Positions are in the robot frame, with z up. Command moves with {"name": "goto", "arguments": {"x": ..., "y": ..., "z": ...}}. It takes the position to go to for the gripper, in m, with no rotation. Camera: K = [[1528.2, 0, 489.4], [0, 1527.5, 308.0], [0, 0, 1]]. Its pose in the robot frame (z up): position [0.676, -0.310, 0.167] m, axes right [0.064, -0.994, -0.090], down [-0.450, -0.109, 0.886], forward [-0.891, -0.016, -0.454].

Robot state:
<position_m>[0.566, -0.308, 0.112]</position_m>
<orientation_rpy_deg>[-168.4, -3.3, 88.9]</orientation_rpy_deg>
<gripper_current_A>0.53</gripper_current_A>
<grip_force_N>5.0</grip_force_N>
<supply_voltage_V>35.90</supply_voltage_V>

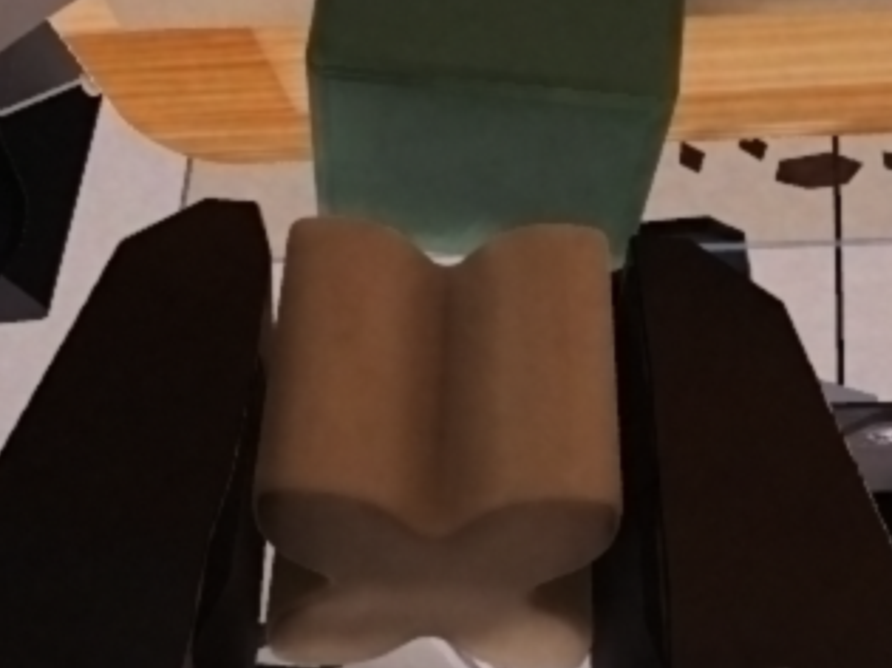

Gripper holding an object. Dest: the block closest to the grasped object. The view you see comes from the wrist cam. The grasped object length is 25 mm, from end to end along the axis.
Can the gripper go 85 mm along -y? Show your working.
Now at [0.566, -0.308, 0.112]
Move by [0.000, -0.085, 0.000]
x: 0.566 + 0.000 = 0.566
y: -0.308 - 0.085 = -0.393
z: 0.112 + 0.000 = 0.112
Final answer: {"name": "goto", "arguments": {"x": 0.566, "y": -0.393, "z": 0.112}}
